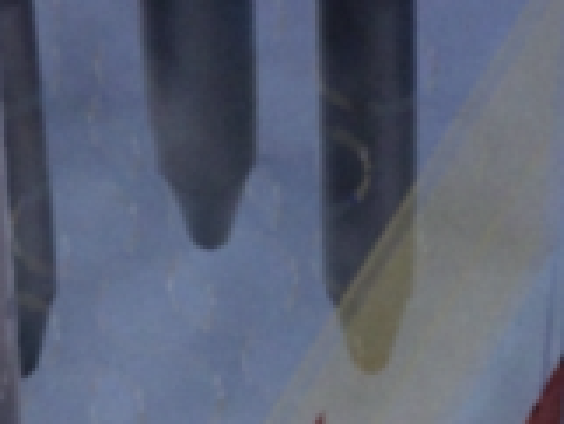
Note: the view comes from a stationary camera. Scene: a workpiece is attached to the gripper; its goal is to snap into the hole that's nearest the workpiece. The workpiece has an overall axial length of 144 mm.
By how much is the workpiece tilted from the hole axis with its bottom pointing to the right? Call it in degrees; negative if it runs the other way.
+3

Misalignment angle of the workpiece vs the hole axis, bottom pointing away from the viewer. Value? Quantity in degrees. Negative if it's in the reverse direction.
+5

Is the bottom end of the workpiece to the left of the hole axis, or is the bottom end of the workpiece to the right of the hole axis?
Left

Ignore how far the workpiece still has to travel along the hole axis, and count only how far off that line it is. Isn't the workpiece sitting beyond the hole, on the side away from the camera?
Yes

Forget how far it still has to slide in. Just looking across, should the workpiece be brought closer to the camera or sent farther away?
closer

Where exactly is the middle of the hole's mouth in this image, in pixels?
[233, 275]

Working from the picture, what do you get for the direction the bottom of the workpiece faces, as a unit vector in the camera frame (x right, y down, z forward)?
[0.02, 0.59, 0.81]

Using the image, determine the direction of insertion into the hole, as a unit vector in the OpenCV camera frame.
[-0.04, 0.65, 0.76]

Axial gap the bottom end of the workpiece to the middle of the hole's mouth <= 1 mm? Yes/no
No

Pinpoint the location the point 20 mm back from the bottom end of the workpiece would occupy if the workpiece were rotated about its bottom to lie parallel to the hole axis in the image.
[213, 91]

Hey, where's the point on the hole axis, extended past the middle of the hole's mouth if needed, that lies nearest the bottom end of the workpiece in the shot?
[234, 247]

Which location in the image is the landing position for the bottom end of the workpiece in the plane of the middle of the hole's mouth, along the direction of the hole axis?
[209, 270]

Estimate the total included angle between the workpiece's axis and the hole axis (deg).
6
